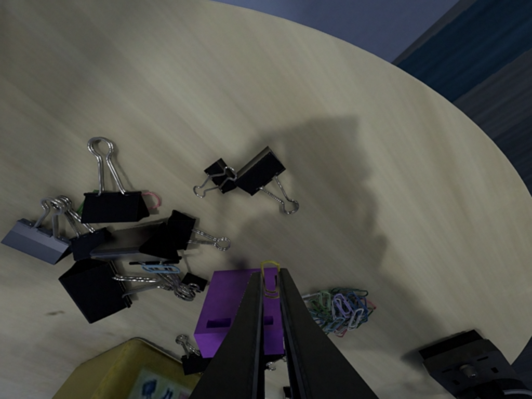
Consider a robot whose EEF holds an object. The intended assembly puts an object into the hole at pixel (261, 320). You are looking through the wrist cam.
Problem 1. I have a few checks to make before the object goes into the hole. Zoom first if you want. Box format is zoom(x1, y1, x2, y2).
zoom(220, 240, 350, 370)
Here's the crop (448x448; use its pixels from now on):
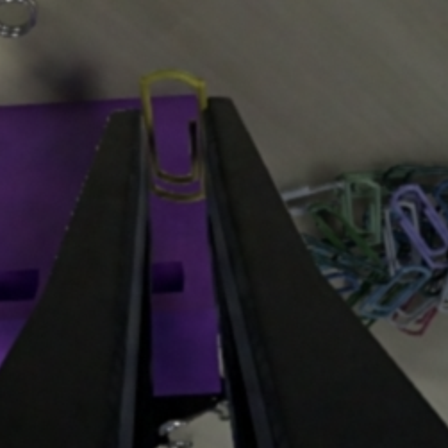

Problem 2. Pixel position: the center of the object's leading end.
[178, 199]

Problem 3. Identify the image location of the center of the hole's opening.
[142, 278]

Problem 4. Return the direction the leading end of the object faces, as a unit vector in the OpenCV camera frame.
[0.06, 0.79, 0.62]

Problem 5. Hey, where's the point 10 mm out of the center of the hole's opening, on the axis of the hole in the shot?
[138, 243]

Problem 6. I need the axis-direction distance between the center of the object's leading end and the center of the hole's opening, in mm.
12 mm

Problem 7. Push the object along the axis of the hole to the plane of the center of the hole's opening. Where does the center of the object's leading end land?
[181, 241]

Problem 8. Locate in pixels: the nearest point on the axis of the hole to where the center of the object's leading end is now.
[136, 235]

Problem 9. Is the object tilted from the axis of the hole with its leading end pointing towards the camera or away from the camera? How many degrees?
Away, 13°

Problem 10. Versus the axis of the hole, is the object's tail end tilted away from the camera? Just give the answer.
No

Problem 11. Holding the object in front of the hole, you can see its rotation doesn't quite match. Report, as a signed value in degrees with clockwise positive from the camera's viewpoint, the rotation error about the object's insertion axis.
+9 degrees

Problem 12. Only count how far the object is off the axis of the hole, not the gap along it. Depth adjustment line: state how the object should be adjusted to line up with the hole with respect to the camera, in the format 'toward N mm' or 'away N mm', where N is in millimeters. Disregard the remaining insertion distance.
toward 6 mm

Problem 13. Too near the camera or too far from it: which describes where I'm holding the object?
Too far from it.

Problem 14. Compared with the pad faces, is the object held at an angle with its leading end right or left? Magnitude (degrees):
Right, 1°

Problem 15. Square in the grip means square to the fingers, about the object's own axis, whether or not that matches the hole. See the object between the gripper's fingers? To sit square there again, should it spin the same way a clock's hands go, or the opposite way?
It should spin the opposite way to a clock's hands, by 10°.

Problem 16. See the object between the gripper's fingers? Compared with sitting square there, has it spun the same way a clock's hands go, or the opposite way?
It has spun the same way as a clock's hands, by 10°.

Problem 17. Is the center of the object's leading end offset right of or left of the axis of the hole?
Right

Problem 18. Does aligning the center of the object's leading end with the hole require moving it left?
Yes

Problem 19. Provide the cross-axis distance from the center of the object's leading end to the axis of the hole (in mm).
10 mm
